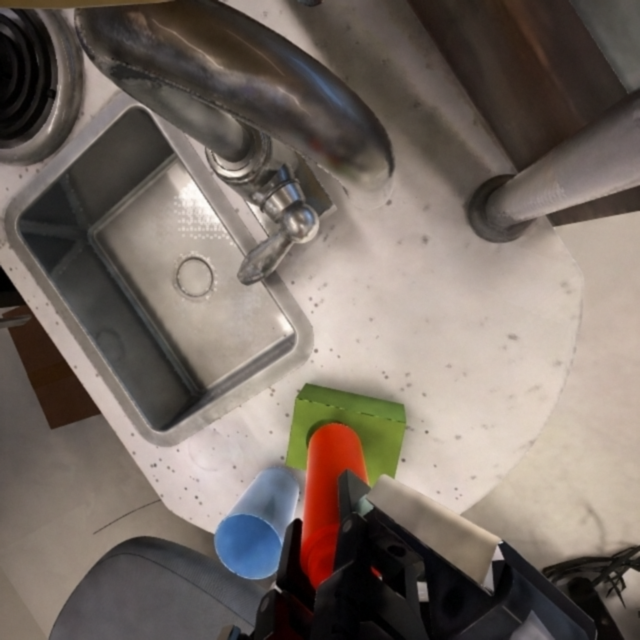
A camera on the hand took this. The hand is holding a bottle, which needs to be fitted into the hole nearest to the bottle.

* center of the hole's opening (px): (330,443)
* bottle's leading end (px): (334,447)
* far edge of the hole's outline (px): (323,465)
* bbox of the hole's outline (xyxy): [306, 418, 355, 466]
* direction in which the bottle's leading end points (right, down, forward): [0.00, -0.13, 0.99]
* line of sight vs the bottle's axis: 27°
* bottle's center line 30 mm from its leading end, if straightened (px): (327,473)
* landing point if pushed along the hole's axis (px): (338,435)
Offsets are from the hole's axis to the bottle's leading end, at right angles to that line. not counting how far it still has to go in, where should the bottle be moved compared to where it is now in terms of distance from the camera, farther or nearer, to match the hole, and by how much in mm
farther, 7.1 mm
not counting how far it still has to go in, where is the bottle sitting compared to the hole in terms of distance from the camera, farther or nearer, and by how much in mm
nearer, 7.1 mm
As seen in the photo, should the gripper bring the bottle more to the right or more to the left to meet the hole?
It should bring it more to the left.
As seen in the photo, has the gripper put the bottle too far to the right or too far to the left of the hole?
It has put it too far to the right.
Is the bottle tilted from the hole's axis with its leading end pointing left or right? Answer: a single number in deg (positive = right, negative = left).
-10
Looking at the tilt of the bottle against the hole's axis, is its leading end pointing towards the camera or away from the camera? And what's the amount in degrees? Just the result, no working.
away, 4°
